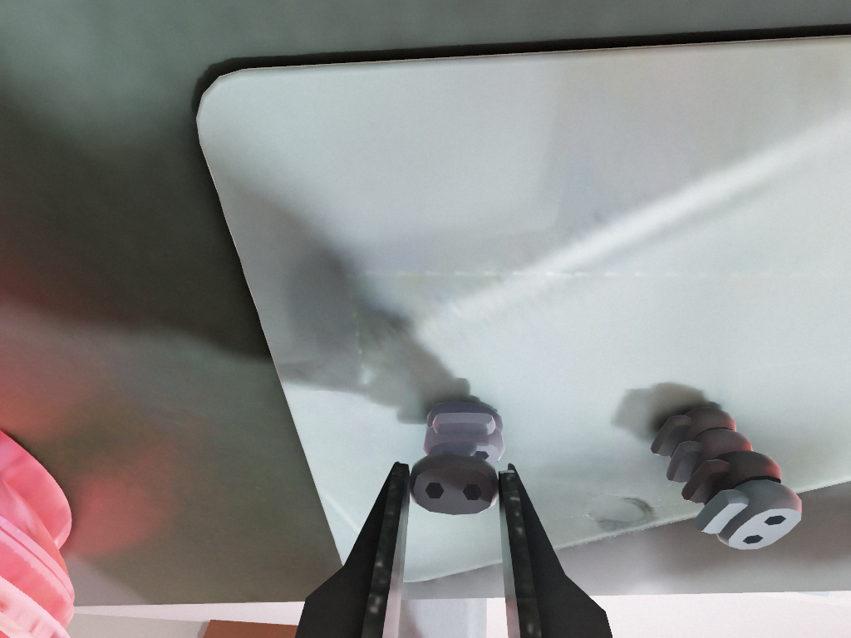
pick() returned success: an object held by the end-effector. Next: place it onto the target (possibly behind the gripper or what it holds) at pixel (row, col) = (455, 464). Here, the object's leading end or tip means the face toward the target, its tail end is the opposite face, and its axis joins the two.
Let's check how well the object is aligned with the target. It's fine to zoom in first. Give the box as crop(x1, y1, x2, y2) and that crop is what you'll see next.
crop(350, 390, 540, 580)
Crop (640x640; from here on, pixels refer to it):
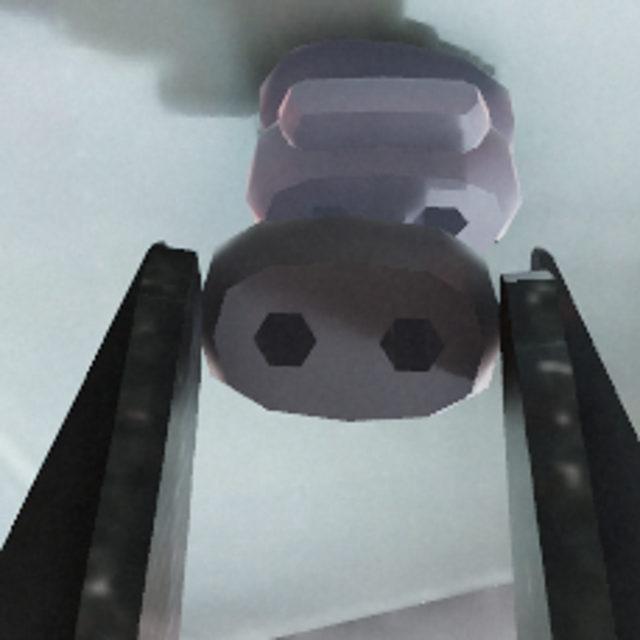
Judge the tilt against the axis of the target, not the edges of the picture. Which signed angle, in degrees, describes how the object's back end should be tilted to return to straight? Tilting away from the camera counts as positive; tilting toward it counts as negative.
+28°
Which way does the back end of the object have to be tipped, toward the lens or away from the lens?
Away from the lens
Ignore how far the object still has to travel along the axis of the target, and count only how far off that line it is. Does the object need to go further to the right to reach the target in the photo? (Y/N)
Y
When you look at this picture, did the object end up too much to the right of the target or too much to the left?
left
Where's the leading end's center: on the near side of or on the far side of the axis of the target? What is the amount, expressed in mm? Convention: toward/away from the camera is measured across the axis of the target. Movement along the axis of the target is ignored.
Near side, 0.3 mm
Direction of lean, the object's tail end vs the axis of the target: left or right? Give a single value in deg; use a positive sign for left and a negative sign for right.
0
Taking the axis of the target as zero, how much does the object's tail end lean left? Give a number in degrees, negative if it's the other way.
0
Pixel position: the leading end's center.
x=348, y=290
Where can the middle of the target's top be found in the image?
x=385, y=222
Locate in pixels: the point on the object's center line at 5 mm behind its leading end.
x=348, y=325
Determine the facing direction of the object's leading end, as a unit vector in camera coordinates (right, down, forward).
[0.08, -0.11, 0.99]
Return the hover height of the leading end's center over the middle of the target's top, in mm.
6.3 mm
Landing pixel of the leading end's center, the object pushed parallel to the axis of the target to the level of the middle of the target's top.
x=347, y=219
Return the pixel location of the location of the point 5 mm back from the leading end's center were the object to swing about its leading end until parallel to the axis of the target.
x=350, y=352
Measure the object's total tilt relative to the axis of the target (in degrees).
28°
